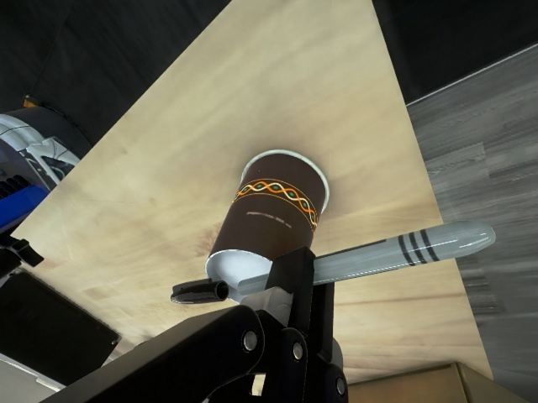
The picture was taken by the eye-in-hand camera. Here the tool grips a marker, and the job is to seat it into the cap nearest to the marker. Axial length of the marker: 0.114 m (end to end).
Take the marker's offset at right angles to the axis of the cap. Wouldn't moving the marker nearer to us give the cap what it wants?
No
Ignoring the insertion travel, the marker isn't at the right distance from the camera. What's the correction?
Move it farther from the camera.
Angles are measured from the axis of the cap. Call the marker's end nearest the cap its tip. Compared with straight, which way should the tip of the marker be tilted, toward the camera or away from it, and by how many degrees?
Toward the camera, 10°
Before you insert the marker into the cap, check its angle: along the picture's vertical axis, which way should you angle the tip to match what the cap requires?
Up
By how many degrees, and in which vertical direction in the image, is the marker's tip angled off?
3° down
